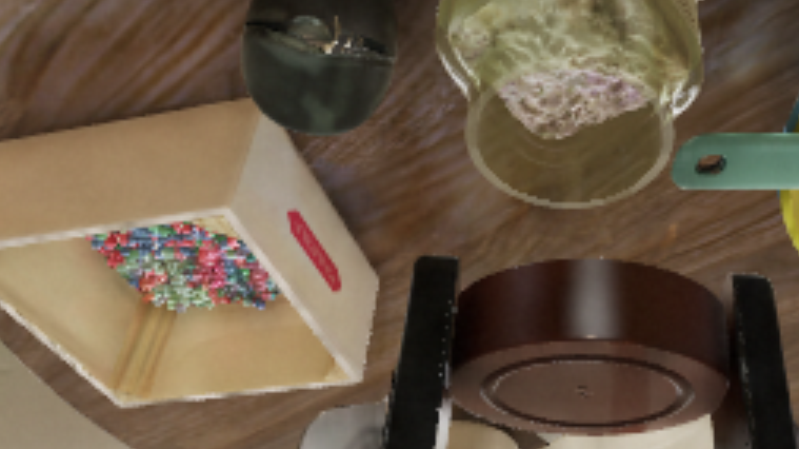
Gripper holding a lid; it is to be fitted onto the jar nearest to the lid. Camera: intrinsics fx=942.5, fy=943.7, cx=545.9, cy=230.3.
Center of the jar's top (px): (569, 140)
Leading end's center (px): (587, 321)
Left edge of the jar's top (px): (465, 139)
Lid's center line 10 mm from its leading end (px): (586, 379)
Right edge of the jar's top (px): (674, 141)
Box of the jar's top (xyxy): [466, 59, 673, 208]
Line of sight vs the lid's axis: 67°
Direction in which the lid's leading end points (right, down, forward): [0.03, -0.87, 0.48]
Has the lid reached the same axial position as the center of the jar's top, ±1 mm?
No
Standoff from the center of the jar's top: 3.74 cm
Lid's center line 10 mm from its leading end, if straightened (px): (587, 374)
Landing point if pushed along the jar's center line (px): (587, 155)
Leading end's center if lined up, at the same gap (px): (566, 306)
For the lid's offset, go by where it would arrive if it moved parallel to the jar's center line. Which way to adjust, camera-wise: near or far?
Near.
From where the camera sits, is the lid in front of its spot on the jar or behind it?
behind
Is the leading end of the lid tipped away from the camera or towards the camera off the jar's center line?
Towards
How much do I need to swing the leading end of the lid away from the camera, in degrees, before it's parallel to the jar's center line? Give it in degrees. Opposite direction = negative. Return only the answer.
11
